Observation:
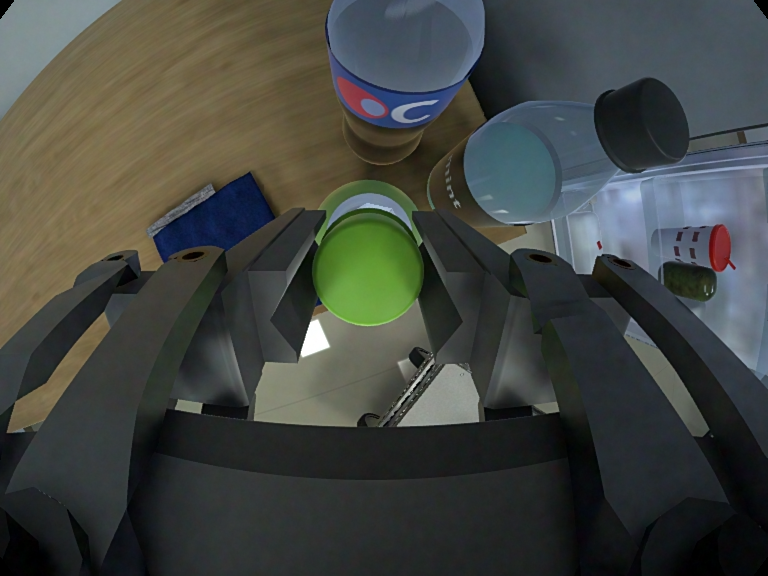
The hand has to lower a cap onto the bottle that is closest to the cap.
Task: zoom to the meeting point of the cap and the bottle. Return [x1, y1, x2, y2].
[300, 170, 480, 350]
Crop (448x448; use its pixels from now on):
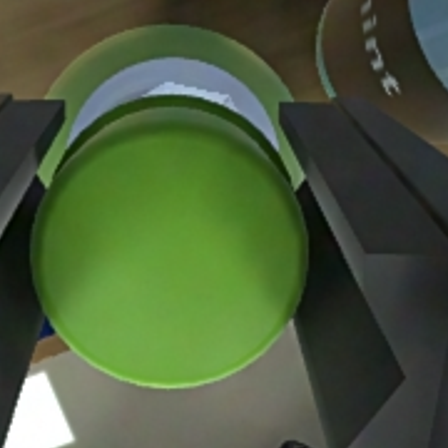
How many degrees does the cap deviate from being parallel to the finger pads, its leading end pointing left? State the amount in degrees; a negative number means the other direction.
0
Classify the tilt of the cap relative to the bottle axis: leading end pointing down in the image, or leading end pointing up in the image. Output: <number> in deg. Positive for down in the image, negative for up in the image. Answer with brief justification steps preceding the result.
Leading end at (171, 218)
20 mm back along its center line: (169, 256)
If it were straight, that would be at (176, 231)
The difference has a component of 25.6 px down in the image
At about 9.27 px/mm, that's 25.6 / 9.27 = 2.8 mm
Its rear end leans asin(2.8 / 20) = 8° that way, so its leading end points up in the image
So: -8
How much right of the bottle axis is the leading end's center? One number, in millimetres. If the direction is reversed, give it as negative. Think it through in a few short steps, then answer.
Leading end at (171, 218), bottle at (180, 163)
Gap along the axis ≈ 24.5 mm
Pushed straight on, it lands at (166, 208)
Its miss has a component of 13.8 px left
Scale that way ≈ 6.18 px/mm
Offset = 13.8 / 6.18 = 2.2 mm
So: -2.2
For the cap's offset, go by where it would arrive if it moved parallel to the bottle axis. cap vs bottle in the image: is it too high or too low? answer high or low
low
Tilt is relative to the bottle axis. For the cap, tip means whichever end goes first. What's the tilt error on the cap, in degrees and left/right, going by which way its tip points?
2° right
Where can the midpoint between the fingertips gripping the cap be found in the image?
(171, 174)
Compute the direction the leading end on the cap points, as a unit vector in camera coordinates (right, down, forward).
[-0.03, -0.29, 0.96]
